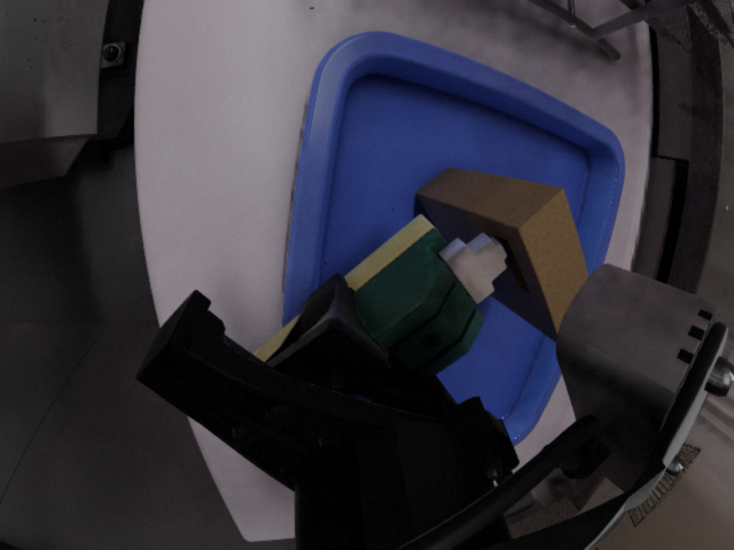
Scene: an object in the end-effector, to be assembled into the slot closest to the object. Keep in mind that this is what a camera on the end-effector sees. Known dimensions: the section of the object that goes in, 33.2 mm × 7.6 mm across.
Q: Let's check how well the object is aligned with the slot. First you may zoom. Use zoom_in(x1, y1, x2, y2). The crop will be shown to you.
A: zoom_in(340, 100, 600, 360)
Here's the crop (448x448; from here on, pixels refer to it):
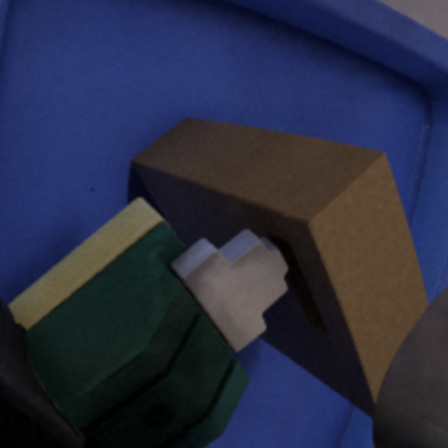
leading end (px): [276, 252]
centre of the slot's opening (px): [300, 285]
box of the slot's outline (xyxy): [267, 232, 329, 335]
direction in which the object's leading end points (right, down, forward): [0.76, -0.62, -0.17]
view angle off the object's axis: 79 deg
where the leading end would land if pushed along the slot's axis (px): [284, 245]
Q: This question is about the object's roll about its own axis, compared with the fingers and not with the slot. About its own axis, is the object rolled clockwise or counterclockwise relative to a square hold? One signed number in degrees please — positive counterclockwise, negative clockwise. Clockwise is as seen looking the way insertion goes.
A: -5
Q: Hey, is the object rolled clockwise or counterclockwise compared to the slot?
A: clockwise
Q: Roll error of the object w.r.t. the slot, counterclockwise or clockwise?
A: clockwise
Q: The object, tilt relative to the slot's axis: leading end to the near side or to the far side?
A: near side
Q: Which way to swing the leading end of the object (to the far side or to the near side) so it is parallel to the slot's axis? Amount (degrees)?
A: far side, 10 deg
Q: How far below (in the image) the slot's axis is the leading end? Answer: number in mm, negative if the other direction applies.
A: -10.7
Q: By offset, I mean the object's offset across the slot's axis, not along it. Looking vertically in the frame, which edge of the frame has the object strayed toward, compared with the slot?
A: The top edge
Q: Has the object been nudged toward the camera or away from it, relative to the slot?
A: Toward it
